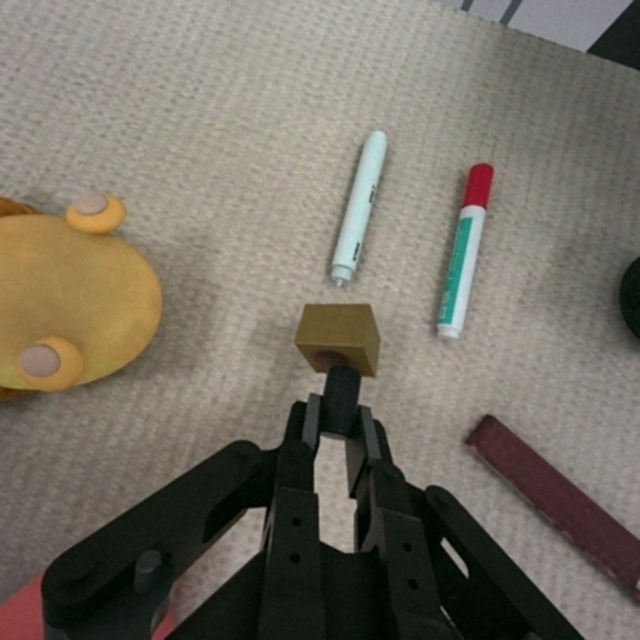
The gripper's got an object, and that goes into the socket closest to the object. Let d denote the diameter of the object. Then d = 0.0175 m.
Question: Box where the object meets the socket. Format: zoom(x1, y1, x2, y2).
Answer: zoom(250, 330, 390, 470)
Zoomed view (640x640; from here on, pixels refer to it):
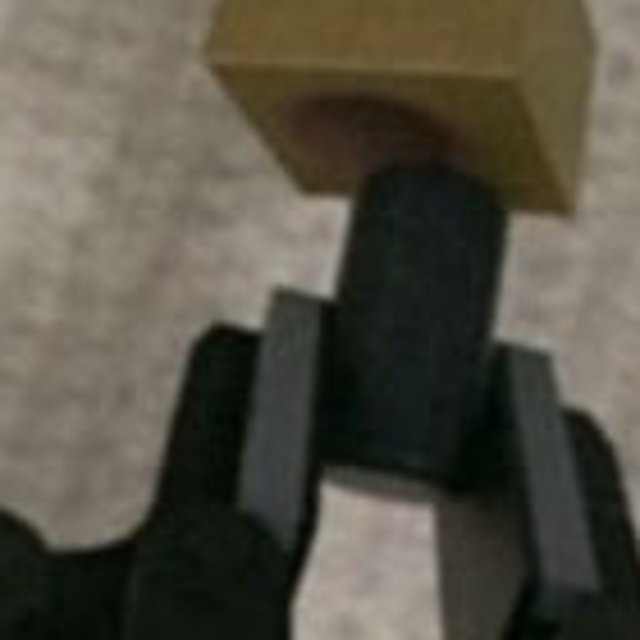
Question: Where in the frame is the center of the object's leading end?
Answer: (433, 193)
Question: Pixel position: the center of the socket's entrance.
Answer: (373, 134)
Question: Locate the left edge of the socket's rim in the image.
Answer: (291, 116)
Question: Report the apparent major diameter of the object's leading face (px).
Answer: 158 px
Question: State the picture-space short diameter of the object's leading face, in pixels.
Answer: 58 px
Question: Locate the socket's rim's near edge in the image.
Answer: (379, 98)
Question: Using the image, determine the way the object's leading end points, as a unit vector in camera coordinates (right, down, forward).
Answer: [0.20, -0.85, 0.50]
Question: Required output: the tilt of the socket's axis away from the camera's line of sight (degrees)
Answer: 66°
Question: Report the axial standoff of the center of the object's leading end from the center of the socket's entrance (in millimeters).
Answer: 3.3 mm
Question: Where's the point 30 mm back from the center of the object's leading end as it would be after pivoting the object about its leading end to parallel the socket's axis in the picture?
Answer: (381, 468)
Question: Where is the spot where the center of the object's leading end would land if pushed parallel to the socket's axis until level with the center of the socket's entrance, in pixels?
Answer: (438, 165)
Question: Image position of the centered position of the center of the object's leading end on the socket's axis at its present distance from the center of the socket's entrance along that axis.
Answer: (367, 162)
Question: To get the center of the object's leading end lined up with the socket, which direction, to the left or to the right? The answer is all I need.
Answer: left
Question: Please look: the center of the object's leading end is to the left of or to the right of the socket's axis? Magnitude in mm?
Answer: right, 7.7 mm
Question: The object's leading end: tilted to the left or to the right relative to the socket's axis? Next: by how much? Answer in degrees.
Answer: left, 1°
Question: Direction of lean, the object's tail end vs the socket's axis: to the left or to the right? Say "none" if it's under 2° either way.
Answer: none
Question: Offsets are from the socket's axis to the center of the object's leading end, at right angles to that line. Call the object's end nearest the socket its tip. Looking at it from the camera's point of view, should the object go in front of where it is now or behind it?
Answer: front
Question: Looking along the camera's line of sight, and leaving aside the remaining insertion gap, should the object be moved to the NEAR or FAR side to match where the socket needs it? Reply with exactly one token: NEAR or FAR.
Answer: NEAR
